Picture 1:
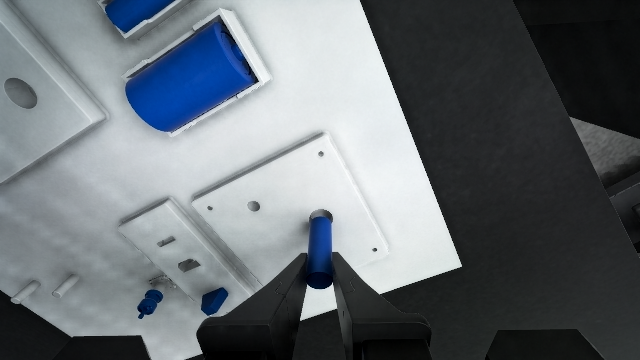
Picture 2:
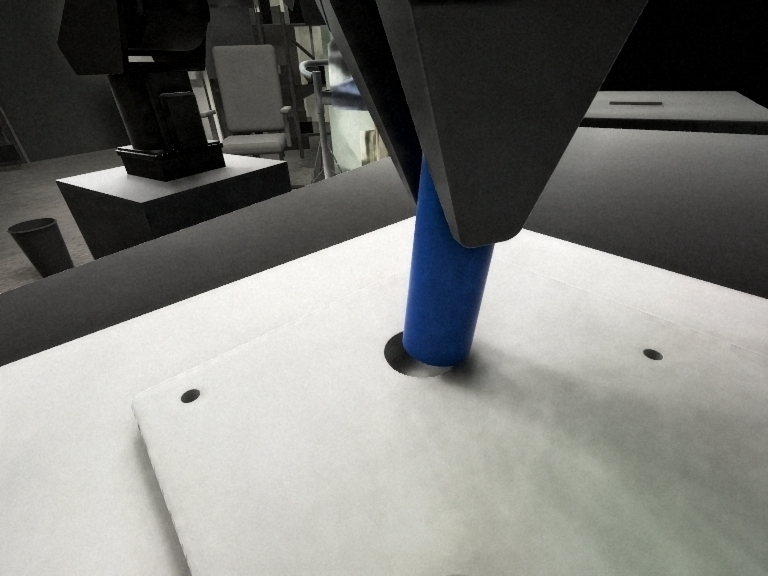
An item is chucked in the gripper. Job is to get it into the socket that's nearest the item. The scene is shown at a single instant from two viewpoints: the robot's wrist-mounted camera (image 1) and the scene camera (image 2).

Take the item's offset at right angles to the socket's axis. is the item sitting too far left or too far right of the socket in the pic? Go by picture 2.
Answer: too far right
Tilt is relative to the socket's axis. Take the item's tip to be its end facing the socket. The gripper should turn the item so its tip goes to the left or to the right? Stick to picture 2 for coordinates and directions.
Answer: So the tip goes to the right.
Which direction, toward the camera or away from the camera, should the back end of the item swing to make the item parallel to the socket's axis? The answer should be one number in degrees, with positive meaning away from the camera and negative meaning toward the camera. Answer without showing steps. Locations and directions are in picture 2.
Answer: -2
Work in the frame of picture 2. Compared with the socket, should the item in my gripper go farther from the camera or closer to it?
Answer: It should go closer to the camera.
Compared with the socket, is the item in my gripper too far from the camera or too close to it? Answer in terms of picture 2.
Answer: It's too far from the camera.
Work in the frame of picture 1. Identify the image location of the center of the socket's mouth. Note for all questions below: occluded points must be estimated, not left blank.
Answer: [321, 219]
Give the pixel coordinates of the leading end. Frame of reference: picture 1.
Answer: [320, 224]
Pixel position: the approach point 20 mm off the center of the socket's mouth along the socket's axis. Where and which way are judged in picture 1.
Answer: [320, 236]
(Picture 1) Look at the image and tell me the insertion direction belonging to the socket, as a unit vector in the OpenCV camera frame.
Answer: [0.01, -0.46, 0.89]
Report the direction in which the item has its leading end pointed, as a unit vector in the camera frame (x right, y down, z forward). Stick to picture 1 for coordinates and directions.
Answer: [0.02, -0.54, 0.84]
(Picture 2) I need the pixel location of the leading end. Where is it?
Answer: [435, 345]
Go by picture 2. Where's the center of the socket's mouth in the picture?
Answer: [420, 350]
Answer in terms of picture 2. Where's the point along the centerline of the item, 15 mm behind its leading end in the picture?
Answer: [444, 291]
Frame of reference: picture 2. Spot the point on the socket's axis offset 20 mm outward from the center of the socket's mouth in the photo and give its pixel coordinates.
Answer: [422, 277]
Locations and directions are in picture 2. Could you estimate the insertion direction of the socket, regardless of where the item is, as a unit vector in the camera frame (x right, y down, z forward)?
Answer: [0.03, 0.86, 0.52]
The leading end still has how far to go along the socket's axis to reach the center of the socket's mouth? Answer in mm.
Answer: 1 mm
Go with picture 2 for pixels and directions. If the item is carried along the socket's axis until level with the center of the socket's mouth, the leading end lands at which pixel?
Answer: [435, 348]
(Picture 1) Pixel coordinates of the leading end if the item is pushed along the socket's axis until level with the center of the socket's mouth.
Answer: [320, 223]
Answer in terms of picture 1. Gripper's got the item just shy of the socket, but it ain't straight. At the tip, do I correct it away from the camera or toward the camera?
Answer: Away
